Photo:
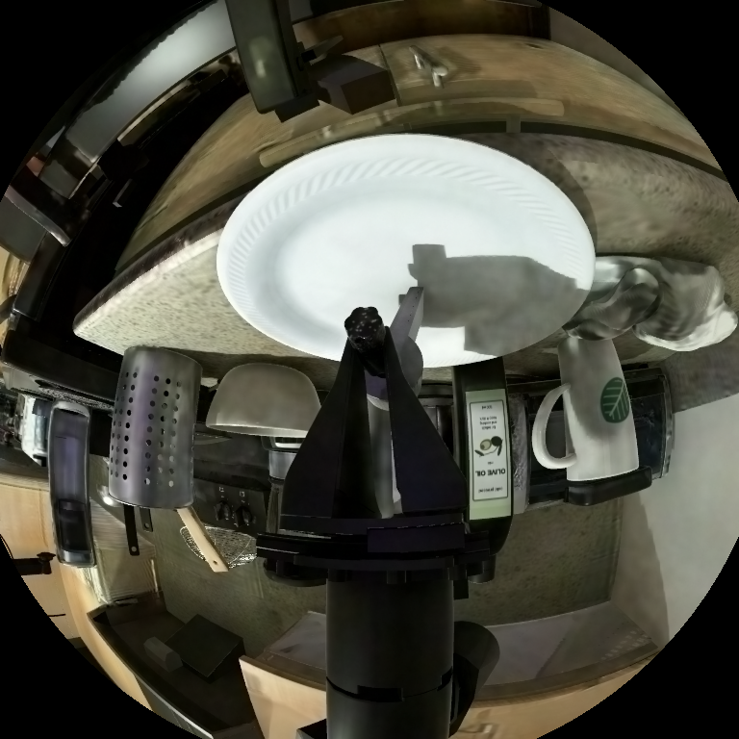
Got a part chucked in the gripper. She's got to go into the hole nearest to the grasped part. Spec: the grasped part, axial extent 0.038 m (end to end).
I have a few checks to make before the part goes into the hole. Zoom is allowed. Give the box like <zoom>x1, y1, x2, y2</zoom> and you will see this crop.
<zoom>320, 290, 450, 420</zoom>
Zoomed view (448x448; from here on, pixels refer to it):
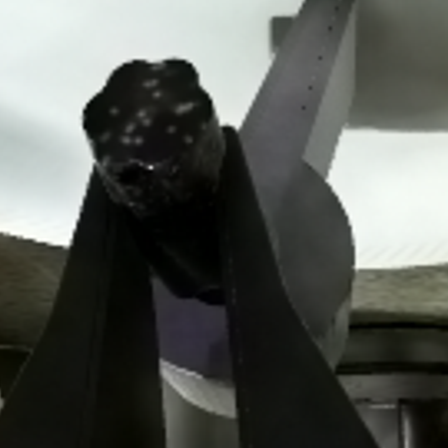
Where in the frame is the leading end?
(196, 249)
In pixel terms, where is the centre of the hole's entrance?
(227, 254)
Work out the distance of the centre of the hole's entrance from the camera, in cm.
15.2 cm
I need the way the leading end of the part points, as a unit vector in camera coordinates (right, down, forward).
[0.18, 0.39, 0.90]
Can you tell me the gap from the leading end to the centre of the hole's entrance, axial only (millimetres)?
11.1
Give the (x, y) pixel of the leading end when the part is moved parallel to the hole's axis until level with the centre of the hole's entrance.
(205, 272)
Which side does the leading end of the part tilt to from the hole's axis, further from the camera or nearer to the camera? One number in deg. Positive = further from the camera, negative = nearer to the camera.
-6
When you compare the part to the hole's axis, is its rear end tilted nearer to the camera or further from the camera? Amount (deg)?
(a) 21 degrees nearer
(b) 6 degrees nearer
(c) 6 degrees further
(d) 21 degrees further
c
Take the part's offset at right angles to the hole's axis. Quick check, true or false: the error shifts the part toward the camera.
True
